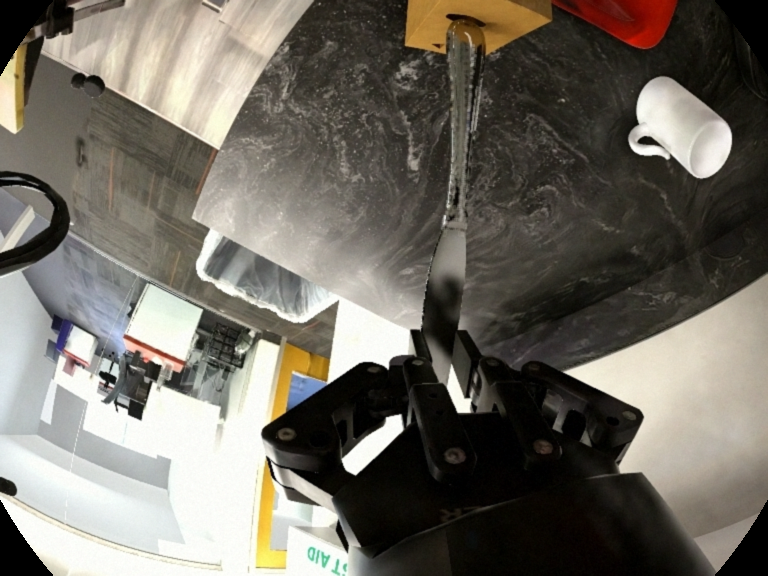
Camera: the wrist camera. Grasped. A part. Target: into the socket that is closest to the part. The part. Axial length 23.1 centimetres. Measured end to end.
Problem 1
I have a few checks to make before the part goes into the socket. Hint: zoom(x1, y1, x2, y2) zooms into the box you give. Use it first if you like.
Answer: zoom(380, 0, 520, 140)
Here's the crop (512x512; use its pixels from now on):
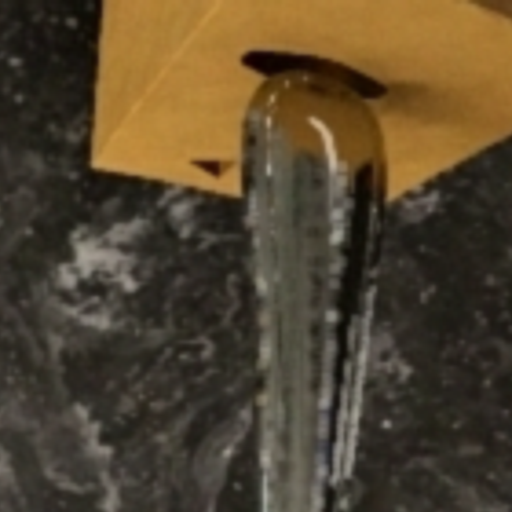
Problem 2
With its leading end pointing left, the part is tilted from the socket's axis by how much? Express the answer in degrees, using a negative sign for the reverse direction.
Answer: 1.1
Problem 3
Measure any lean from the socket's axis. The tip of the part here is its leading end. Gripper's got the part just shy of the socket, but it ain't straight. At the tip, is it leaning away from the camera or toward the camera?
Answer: Away
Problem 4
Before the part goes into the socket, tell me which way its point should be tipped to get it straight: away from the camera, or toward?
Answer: Toward
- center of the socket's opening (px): [314, 74]
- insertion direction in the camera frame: [0.07, -0.93, -0.37]
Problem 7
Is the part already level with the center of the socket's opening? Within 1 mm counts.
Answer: yes
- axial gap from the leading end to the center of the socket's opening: 1 mm
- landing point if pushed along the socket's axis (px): [316, 74]
